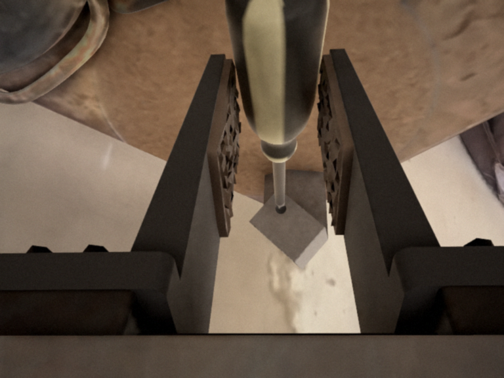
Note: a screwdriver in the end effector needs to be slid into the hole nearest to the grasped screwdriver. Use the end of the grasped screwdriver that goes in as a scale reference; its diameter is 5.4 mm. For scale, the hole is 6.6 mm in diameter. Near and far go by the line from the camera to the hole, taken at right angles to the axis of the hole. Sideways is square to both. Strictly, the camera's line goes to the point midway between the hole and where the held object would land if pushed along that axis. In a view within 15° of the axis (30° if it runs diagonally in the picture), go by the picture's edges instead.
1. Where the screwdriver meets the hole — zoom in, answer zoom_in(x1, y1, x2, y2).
zoom_in(240, 150, 340, 250)
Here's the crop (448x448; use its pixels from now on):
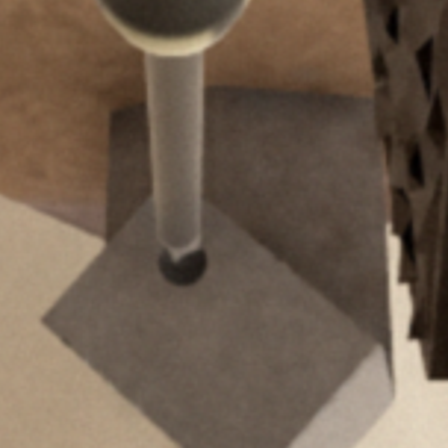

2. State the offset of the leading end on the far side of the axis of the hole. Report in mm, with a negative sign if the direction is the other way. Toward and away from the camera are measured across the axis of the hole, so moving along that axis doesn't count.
-0.5

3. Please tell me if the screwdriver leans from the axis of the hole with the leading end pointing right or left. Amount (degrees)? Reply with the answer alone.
Left, 6.8°

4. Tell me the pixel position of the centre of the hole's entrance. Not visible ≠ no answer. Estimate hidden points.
(182, 262)

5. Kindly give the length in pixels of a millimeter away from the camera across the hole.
7.3

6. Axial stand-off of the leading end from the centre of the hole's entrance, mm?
6.8 mm

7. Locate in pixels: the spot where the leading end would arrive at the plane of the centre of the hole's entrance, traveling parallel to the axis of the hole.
(186, 264)
